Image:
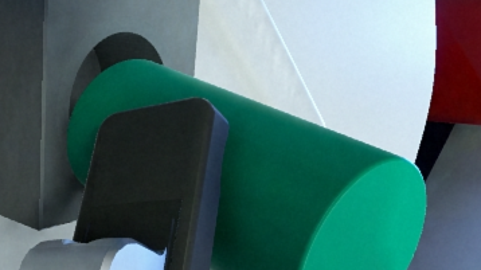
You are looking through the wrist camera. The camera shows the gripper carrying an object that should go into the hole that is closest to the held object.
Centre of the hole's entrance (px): (121, 104)
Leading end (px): (125, 128)
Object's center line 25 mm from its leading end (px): (207, 170)
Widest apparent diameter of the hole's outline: 143 px
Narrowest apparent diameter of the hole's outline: 96 px
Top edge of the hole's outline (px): (136, 33)
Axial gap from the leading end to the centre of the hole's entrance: 6.0 mm
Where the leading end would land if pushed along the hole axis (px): (105, 123)

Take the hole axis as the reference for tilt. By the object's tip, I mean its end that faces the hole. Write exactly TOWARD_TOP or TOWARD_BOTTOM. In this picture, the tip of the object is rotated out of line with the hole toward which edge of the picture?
TOWARD_TOP

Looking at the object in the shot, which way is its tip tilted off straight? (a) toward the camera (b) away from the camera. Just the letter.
b

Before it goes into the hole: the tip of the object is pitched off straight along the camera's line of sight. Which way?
Away from the lens

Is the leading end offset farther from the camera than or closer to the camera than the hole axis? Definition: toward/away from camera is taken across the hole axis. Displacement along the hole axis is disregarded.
Closer

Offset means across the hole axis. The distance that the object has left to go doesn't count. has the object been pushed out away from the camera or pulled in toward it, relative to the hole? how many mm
pulled in toward the camera, 3.9 mm
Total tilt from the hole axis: 12 degrees
